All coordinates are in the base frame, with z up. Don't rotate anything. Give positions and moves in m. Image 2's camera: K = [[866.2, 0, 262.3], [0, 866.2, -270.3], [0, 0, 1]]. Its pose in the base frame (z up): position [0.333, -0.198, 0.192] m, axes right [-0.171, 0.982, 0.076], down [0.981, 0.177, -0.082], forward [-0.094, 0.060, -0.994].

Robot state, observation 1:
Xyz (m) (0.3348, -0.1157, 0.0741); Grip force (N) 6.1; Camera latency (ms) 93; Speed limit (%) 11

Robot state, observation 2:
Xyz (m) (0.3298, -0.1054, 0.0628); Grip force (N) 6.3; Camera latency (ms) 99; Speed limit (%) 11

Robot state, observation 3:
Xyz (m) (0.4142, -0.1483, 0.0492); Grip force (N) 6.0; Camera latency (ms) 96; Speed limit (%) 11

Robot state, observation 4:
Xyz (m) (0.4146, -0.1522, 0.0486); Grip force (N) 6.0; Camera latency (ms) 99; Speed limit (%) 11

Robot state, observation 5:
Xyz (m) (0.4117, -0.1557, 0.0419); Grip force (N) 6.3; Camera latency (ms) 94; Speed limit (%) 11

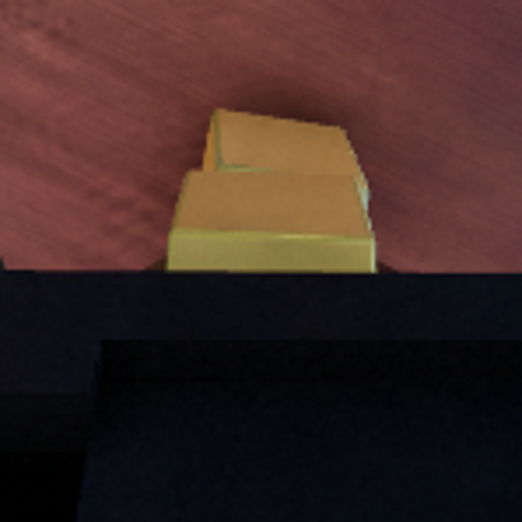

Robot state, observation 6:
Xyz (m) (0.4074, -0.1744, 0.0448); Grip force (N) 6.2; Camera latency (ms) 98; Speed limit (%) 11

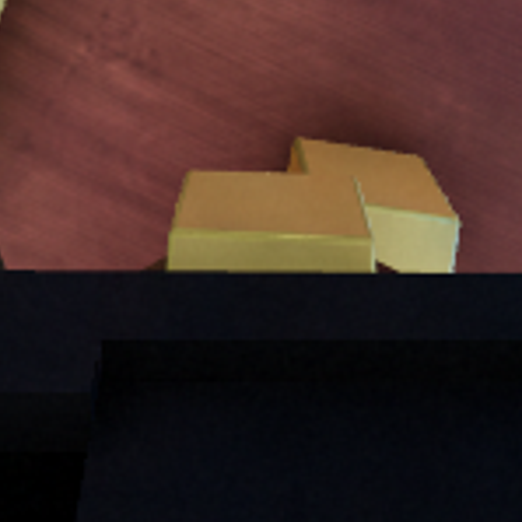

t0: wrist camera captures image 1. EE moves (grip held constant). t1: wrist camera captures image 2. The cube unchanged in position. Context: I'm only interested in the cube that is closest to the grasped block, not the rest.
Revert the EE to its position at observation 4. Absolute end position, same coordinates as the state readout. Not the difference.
(0.4146, -0.1522, 0.0486)
